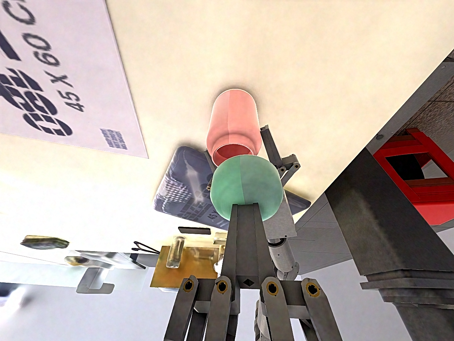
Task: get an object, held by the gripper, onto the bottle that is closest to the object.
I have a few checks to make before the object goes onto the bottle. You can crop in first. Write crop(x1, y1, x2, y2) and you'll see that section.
crop(190, 120, 300, 230)
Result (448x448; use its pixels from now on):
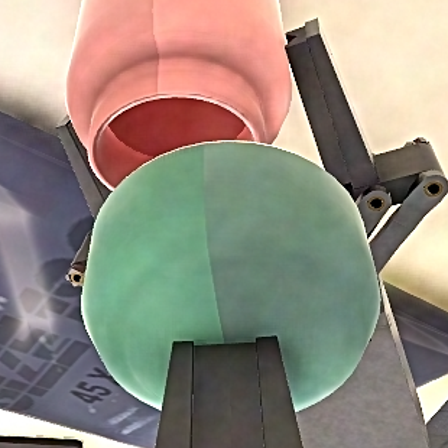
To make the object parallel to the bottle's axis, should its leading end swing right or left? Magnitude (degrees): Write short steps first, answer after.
Leading end at [224, 249]
30 mm back along its center line: [227, 328]
If it were straight, that would be at [228, 347]
The difference has a component of 1.9 px left
At about 4.15 px/mm, that's 1.9 / 4.15 = 0.5 mm
Its tail end leans asin(0.5 / 30) = 1° that way, so its leading end points right
=> 1 degree left
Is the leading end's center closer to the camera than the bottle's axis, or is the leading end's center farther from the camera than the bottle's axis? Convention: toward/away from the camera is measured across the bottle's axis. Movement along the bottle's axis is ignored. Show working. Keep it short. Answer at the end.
Leading end at [224, 249], bottle at [175, 155]
Gap along the axis ≈ 38.0 mm
Pushed straight on, it lands at [220, 152]
Its miss has a component of 2.8 px closer to the camera
Scale that way ≈ 2.22 px/mm
Offset = 2.8 / 2.22 = 1.3 mm
=> closer
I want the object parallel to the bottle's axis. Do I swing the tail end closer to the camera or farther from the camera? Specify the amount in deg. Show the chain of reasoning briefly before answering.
If it were straight, the object would be seen about 54° from end-on
It's seen about 39° from end-on
Its tail end leans 54 - 39 = 15° closer to the camera, so its leading end points farther from the camera
=> 15 degrees farther
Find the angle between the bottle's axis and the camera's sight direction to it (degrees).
45
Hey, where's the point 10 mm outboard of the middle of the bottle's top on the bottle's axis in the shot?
[175, 178]
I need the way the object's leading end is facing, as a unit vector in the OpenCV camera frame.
[0.08, -0.57, 0.82]
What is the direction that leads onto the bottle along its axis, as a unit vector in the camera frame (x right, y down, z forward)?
[0.05, -0.76, 0.64]
